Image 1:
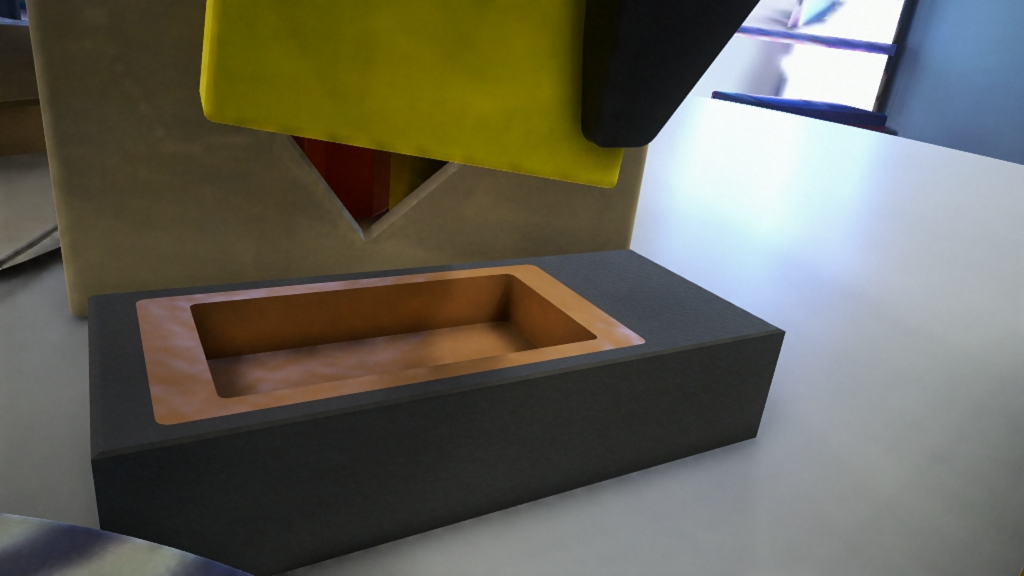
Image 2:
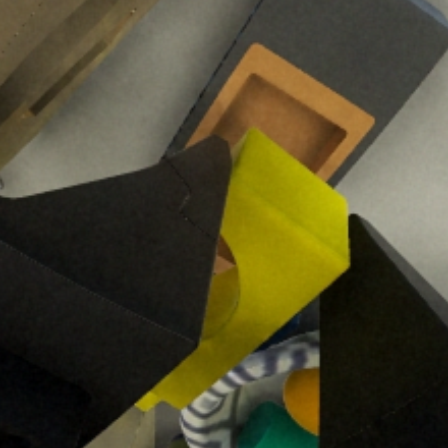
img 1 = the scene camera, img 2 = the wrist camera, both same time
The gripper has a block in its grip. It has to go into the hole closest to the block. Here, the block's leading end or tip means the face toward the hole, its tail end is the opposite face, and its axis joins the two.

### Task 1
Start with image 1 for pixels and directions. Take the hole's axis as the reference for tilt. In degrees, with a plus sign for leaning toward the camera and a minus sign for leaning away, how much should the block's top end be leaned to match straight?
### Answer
+5°
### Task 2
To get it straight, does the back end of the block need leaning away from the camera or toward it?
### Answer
Toward the camera
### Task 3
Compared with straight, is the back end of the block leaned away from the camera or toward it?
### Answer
Away from the camera
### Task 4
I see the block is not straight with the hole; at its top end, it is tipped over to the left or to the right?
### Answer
It is tipped to the right.
